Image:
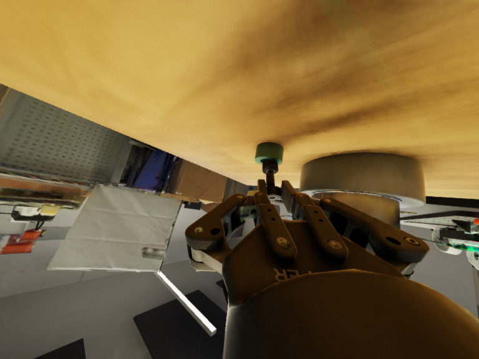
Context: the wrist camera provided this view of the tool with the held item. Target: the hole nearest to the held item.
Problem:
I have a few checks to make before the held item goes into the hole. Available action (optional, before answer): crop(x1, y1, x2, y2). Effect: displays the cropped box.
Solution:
crop(210, 120, 310, 220)
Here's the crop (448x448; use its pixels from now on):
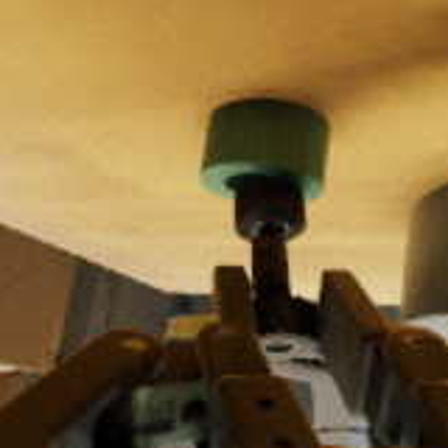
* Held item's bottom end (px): [268, 196]
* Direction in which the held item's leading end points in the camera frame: [0.05, -0.88, 0.48]

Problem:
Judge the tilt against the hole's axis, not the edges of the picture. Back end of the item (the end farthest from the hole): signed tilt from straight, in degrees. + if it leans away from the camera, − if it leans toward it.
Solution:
-16.4°

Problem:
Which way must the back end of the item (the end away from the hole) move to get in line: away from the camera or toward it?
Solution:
Away from the camera
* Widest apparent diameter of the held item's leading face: 70 px
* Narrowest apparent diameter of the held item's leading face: 39 px

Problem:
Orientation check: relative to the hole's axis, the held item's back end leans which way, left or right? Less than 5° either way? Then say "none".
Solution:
Right

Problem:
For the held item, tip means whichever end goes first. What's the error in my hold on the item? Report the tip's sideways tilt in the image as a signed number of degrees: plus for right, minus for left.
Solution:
-9.8°
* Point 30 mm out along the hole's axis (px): [245, 281]

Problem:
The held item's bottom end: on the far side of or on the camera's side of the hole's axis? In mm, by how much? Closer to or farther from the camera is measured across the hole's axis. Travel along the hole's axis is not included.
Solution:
Unclear from this view: probably between 11.0 mm to the camera's side and 0.0 mm. I'd look again from closer, or from another side.
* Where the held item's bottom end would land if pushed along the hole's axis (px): [269, 185]
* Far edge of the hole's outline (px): [258, 198]
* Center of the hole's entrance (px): [259, 186]

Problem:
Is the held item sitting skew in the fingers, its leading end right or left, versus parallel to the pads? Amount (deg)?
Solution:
0.1° left
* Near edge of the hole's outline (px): [261, 174]
